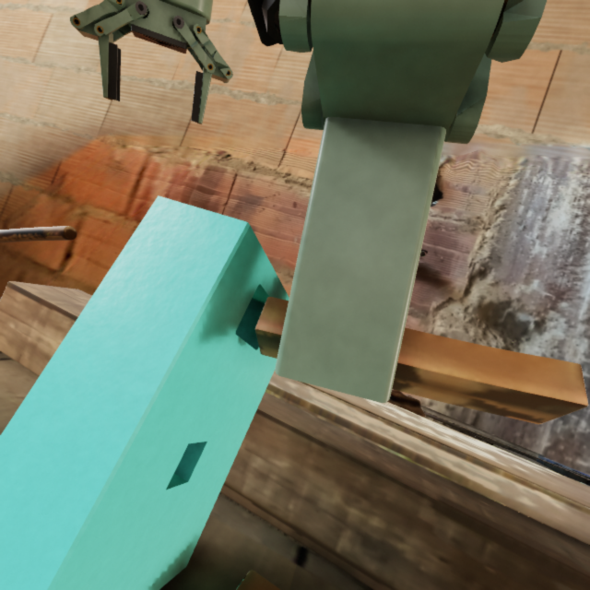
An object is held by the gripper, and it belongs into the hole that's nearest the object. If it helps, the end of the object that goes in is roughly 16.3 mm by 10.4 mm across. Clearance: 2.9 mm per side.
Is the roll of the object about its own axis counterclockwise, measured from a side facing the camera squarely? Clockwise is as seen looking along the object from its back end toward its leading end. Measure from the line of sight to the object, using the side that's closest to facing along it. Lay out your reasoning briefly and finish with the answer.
Across its leading end, its midline runs from [255, 342] to [268, 310]
Square to the camera, that would run from [257, 344] to [266, 307]
So it's rolled about 25° clockwise
Final answer: No

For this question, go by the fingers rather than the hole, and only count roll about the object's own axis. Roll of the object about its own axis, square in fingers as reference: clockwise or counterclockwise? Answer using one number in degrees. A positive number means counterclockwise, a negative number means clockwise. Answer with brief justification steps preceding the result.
Across its leading end, its midline runs from [255, 342] to [268, 310]
Square in the fingers, that would run from [257, 344] to [266, 307]
So it's rolled about 28° clockwise
Final answer: -28

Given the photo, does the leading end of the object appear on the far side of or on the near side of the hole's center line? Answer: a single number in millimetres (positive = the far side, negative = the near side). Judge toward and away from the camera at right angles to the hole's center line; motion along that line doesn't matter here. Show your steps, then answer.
Leading end at [262, 326], hole at [258, 319]
Gap along the axis ≈ 5.8 mm
Pushed straight in, it lands at [244, 318]
Its miss has a component of 13.0 px to the near side
Scale that way ≈ 1.35 px/mm
Offset = 13.0 / 1.35 = 9.6 mm
Final answer: -9.6

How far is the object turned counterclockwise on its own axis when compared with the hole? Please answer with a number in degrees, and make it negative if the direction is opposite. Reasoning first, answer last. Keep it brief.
Across its leading end, its midline runs from [255, 342] to [268, 310]
Matched to the hole, that would run from [256, 344] to [267, 308]
So it's rolled about 14° clockwise
Final answer: -14

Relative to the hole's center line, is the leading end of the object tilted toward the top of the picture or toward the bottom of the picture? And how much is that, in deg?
Down, 8°

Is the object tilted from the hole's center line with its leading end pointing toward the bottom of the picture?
Yes

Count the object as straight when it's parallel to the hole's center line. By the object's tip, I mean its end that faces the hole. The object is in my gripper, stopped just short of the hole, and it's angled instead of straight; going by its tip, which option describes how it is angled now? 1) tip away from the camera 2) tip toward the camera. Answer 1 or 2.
2

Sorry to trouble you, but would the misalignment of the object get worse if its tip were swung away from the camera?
No

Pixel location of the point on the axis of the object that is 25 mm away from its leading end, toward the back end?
[353, 348]

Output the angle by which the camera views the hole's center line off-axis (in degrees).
68°
